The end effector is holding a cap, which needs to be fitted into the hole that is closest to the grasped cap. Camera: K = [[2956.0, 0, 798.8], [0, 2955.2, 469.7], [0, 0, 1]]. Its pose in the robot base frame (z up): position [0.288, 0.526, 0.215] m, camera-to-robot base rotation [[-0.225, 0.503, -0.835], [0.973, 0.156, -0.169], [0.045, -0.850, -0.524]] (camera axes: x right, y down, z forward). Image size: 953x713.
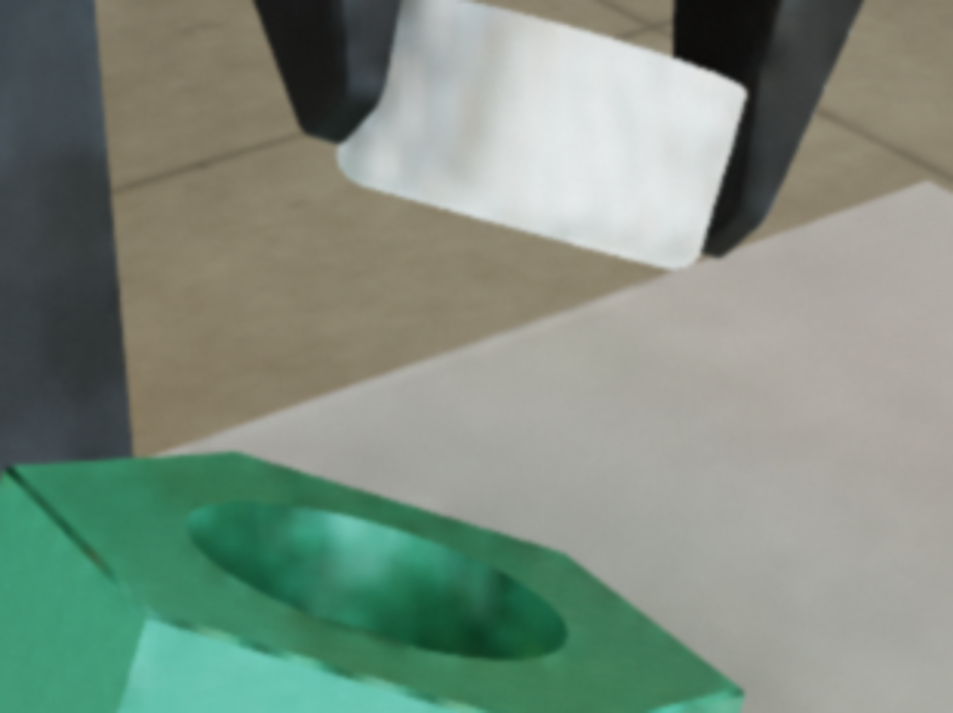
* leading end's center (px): (516, 227)
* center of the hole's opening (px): (382, 578)
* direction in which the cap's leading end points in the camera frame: [-0.26, 0.96, 0.05]
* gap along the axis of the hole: 36.7 mm
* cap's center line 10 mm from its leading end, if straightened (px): (547, 133)
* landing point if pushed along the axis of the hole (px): (408, 563)
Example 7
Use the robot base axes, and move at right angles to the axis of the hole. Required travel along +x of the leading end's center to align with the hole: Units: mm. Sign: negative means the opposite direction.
8.0
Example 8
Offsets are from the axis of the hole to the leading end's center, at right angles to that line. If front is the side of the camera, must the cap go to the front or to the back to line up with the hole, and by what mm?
To the front, 8.4 mm.
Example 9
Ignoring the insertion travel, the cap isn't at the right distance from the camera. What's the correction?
Bring it closer to the camera.
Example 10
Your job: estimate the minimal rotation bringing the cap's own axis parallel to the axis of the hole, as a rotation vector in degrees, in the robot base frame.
[-4, 7, -3]
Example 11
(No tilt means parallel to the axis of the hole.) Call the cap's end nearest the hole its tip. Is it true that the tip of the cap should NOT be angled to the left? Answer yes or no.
no
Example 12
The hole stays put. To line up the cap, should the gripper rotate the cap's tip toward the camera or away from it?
Rotate the tip 8.4° away from the camera.
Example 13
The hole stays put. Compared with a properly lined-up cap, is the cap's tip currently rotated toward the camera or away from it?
The tip is rotated 8.4° toward the camera.
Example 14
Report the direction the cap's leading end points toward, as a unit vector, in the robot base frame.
[0.50, -0.11, -0.86]
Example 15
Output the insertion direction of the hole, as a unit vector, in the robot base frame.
[0.38, -0.20, -0.90]
